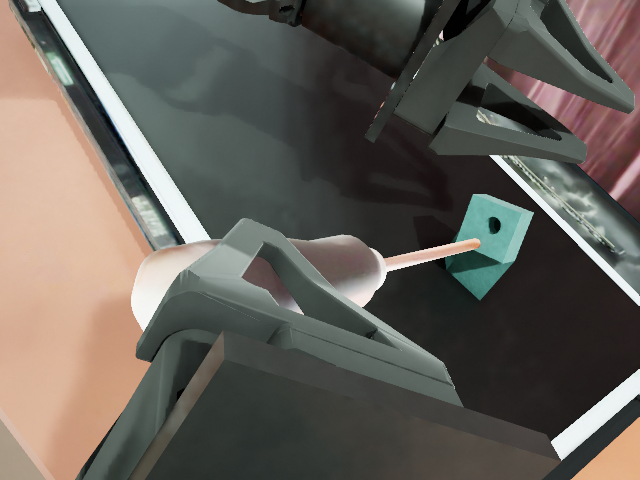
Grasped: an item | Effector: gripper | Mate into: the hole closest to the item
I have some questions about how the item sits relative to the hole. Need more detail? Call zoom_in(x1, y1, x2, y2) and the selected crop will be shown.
zoom_in(430, 200, 530, 300)
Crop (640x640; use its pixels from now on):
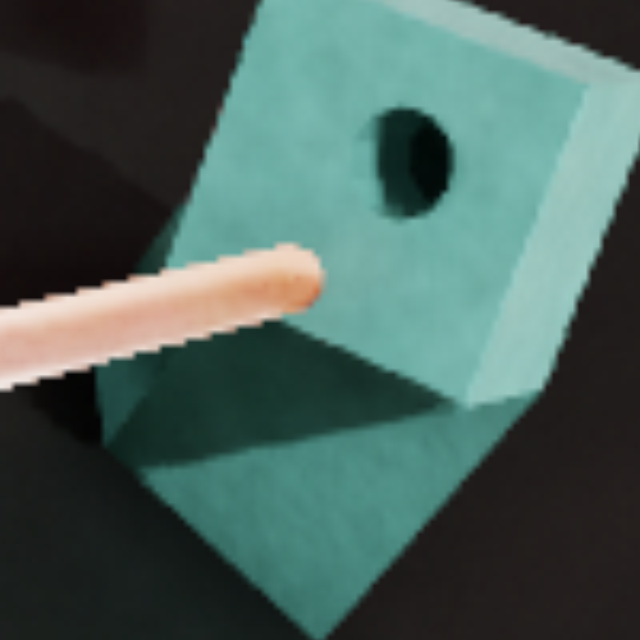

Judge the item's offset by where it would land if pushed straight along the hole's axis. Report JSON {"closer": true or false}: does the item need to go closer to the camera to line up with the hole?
{"closer": true}

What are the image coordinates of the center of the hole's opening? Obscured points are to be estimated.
(400, 163)

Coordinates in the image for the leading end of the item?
(291, 278)

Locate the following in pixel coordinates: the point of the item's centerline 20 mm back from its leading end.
(192, 295)

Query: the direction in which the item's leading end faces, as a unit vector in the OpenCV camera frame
[0.61, -0.06, 0.79]

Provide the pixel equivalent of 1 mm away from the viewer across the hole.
11.2

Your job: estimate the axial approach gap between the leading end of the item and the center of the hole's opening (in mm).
4.9 mm

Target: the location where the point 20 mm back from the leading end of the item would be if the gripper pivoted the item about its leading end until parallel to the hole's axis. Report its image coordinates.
(189, 294)

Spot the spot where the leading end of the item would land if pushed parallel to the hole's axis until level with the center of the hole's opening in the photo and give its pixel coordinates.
(314, 275)
